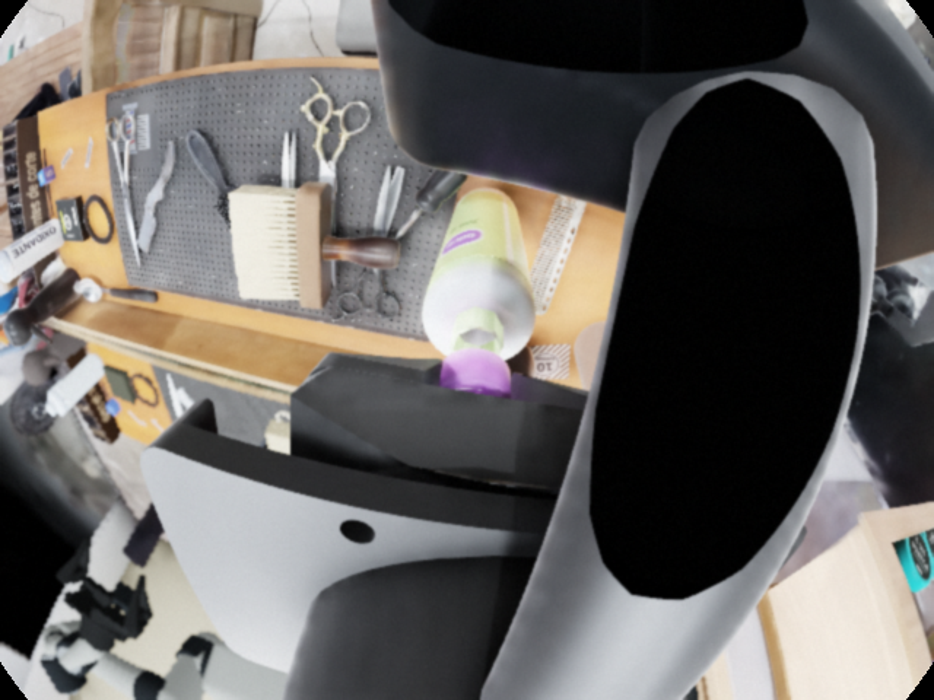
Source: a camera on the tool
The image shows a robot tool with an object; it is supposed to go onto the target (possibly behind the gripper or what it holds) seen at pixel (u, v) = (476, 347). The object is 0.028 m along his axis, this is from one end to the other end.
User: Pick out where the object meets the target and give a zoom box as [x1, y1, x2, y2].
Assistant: [390, 260, 540, 410]
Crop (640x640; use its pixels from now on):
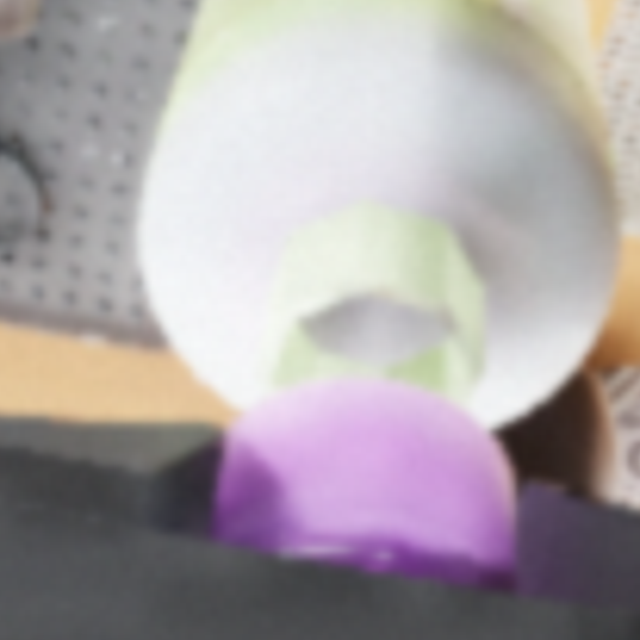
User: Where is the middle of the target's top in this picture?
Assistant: (369, 376)
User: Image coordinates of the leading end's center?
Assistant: (360, 483)
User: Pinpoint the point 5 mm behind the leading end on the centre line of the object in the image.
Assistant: (358, 524)
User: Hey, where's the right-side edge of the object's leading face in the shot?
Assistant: (513, 494)
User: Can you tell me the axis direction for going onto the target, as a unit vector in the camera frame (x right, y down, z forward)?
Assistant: [0.06, -0.59, 0.81]
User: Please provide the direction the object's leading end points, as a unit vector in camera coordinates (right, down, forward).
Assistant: [0.06, -0.68, 0.73]
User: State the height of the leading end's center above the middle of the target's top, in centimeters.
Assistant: 1.6 cm
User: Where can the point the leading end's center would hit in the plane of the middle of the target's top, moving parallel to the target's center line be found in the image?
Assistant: (368, 379)
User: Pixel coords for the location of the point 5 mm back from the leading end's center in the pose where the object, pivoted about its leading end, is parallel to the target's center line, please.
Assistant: (357, 520)
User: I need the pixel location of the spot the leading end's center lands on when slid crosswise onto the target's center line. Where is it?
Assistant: (361, 479)
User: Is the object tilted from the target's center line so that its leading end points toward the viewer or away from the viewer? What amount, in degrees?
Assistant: toward, 6.7°
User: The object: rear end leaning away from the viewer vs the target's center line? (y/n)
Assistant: yes
